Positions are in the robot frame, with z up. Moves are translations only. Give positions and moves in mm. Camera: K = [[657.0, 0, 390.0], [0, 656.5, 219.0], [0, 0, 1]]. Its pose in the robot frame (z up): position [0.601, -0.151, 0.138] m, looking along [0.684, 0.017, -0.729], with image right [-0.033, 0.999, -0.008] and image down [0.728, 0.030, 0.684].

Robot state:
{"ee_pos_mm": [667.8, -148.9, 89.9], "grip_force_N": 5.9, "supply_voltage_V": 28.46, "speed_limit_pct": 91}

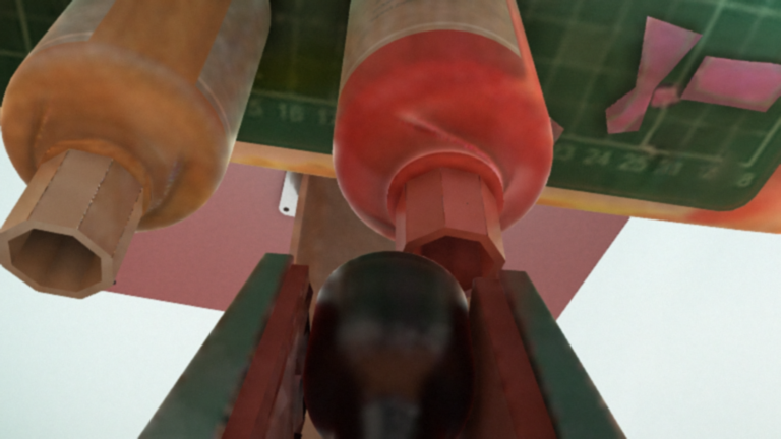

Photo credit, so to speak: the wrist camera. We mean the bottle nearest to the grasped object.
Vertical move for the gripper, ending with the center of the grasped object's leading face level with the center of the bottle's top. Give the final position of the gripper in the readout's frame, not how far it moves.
[667.8, -148.9, 82.1]
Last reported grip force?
5.9 N
